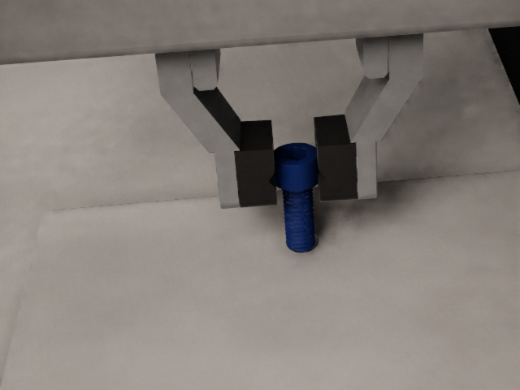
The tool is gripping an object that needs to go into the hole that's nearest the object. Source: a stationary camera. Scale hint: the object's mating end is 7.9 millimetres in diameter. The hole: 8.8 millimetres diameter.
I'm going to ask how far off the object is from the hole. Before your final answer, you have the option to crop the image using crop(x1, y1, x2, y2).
crop(200, 140, 350, 290)
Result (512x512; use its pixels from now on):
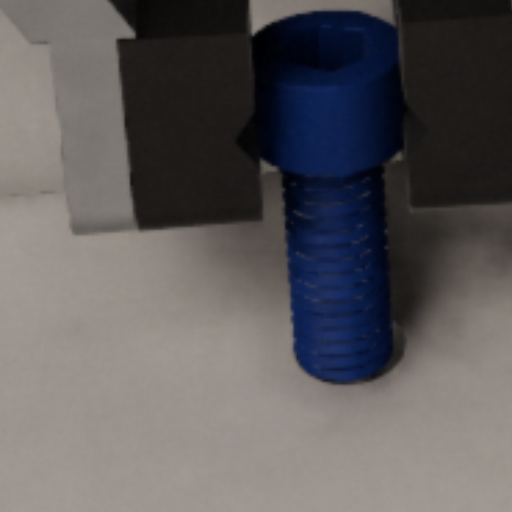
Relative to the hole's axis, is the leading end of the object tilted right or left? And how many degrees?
left, 1°
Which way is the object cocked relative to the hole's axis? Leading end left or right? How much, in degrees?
left, 1°
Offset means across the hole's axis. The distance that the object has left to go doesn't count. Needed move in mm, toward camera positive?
-2.5 mm
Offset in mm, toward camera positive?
2.5 mm
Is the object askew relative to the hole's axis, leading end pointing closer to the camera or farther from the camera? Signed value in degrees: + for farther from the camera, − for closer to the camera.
-9
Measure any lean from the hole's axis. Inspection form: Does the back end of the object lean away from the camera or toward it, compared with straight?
The back end leans 9° away from the camera.
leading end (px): (343, 352)
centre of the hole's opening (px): (349, 344)
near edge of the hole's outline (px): (353, 382)
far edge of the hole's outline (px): (346, 307)
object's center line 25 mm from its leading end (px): (326, 79)
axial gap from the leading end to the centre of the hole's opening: 1.5 mm
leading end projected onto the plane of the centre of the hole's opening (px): (345, 366)
